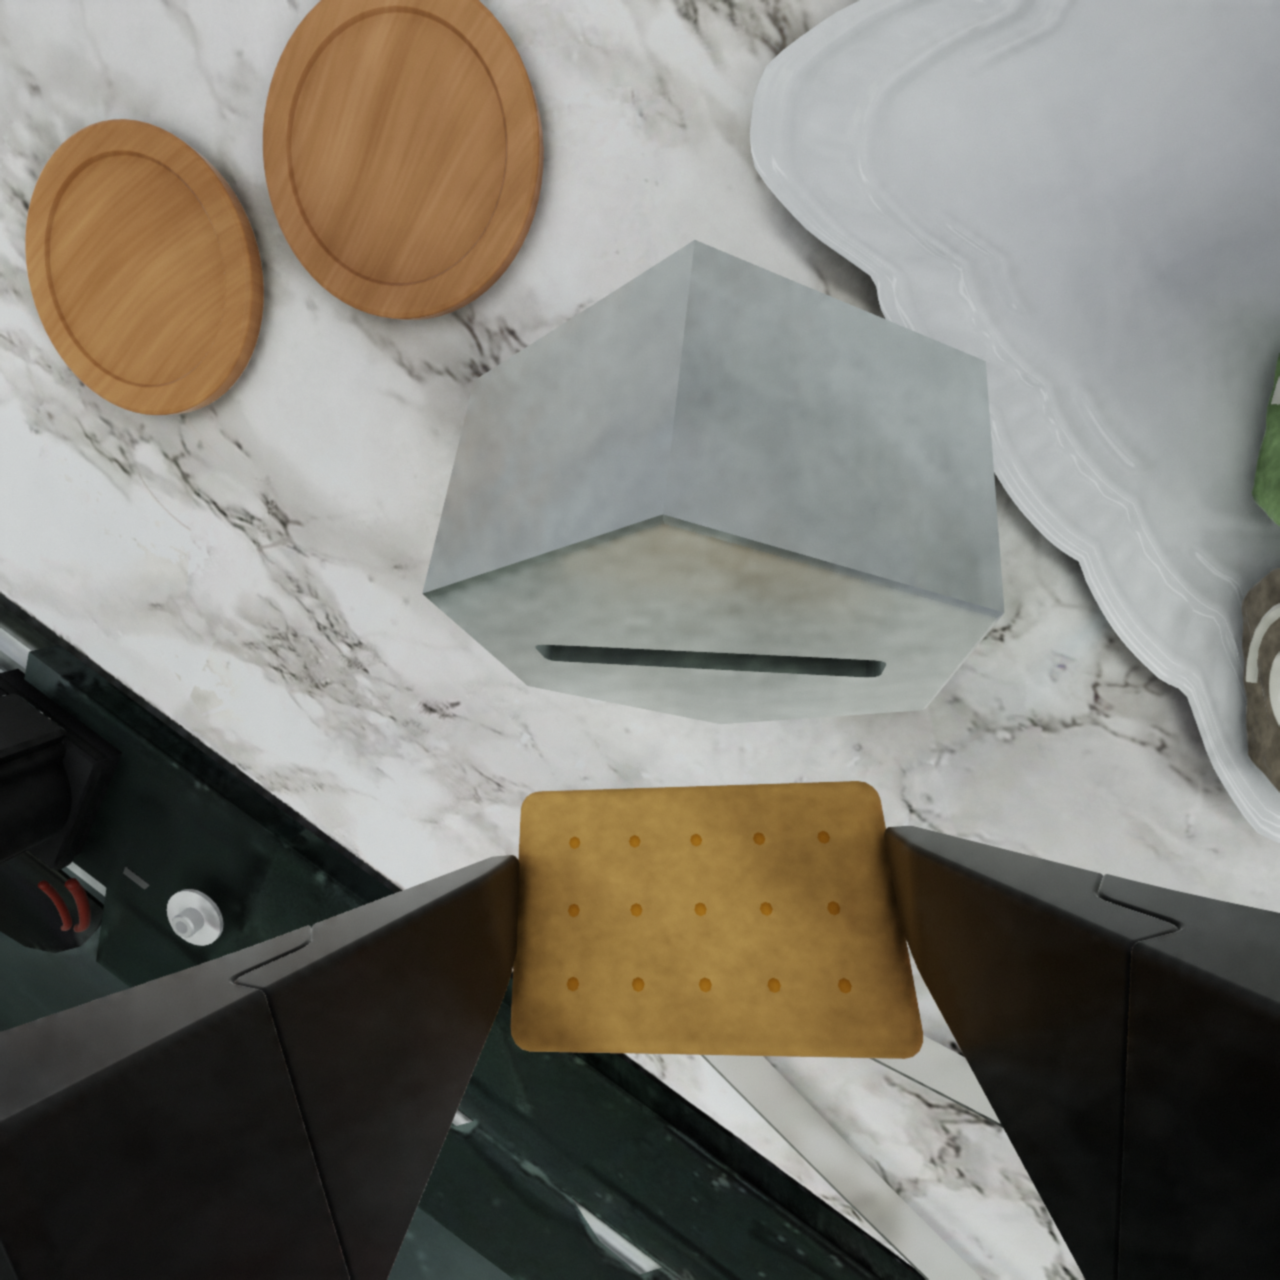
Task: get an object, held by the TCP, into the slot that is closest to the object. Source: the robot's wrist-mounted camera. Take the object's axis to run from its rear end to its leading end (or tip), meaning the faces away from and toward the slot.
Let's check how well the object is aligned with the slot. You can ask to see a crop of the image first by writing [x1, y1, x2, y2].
[410, 490, 1050, 1130]
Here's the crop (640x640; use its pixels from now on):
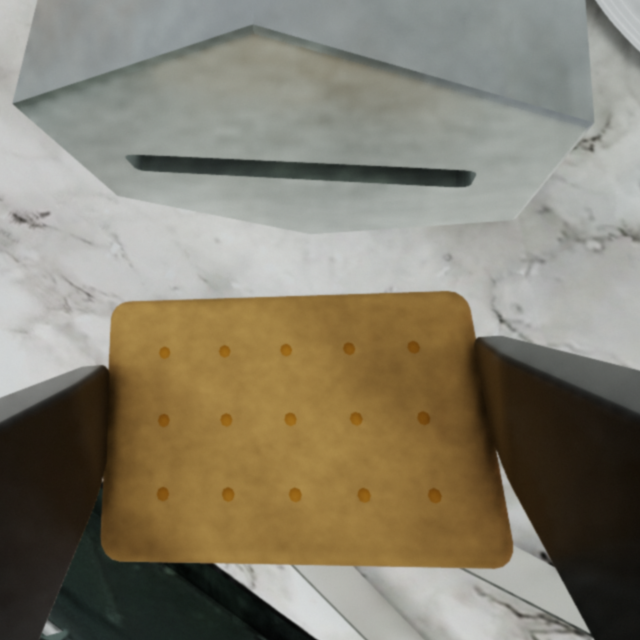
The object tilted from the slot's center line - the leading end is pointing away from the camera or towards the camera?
Away
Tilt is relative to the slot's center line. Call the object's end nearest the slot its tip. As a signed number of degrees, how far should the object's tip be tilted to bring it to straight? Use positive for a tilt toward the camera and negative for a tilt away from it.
+5°
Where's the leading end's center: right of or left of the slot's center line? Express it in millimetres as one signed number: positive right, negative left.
0.5
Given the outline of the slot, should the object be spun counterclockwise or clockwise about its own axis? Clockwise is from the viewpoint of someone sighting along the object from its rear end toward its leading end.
Counterclockwise
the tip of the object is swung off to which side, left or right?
left
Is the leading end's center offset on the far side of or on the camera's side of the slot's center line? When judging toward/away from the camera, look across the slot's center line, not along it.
Far side
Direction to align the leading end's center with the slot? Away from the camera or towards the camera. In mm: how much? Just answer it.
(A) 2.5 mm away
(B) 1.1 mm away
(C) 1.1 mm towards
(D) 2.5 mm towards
D
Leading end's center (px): [284, 299]
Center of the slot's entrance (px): [292, 170]
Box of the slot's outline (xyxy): [121, 153, 478, 188]
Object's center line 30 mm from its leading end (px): [291, 504]
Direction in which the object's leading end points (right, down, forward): [0.00, -0.91, 0.42]
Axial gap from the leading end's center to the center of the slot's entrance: 21.5 mm
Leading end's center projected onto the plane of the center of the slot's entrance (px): [294, 175]
